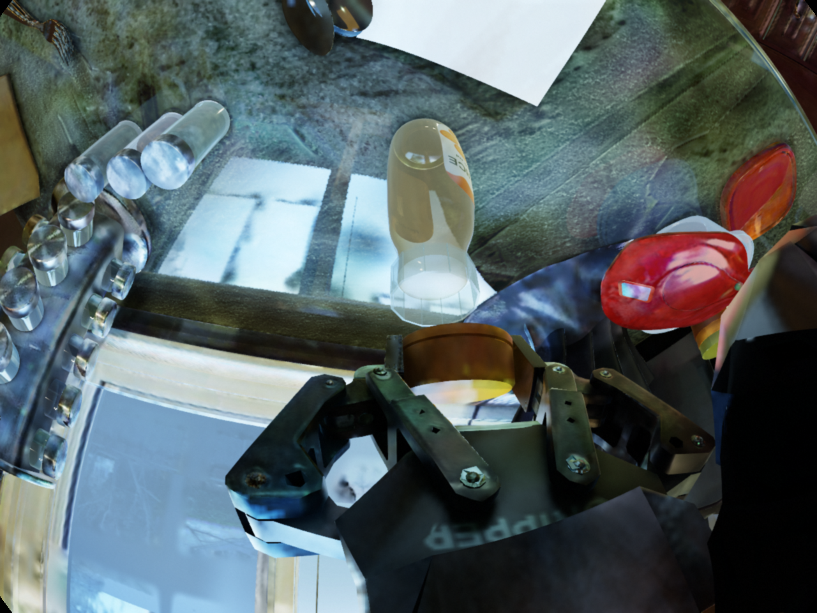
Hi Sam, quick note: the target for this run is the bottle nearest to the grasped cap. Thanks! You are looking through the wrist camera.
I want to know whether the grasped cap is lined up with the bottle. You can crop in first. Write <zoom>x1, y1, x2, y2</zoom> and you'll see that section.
<zoom>330, 200, 570, 440</zoom>
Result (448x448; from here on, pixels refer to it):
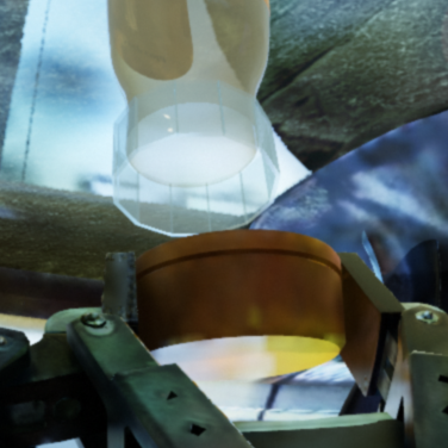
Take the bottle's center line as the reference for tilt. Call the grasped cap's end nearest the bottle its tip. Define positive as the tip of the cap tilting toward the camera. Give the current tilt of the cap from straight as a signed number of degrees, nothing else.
10
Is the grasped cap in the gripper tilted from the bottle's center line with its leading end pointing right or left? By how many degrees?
2 degrees right
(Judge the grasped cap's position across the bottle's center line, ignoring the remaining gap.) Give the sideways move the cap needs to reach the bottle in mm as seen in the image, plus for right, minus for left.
-8.4 mm
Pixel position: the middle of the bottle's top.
[195, 189]
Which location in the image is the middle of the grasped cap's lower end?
[234, 270]
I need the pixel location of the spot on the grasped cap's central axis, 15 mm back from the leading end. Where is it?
[237, 327]
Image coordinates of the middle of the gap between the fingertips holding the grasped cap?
[228, 280]
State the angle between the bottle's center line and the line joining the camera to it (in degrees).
52
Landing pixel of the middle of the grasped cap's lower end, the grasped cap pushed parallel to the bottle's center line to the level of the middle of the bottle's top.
[225, 185]
